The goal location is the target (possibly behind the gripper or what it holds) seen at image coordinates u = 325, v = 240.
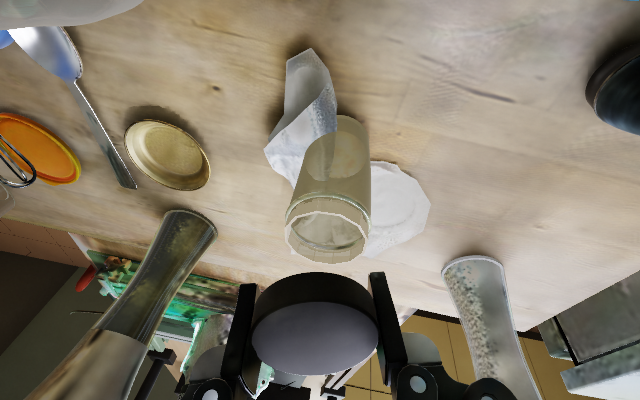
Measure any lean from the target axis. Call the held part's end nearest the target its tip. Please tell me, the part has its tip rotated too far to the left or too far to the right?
Too far to the left.
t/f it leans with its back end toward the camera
true
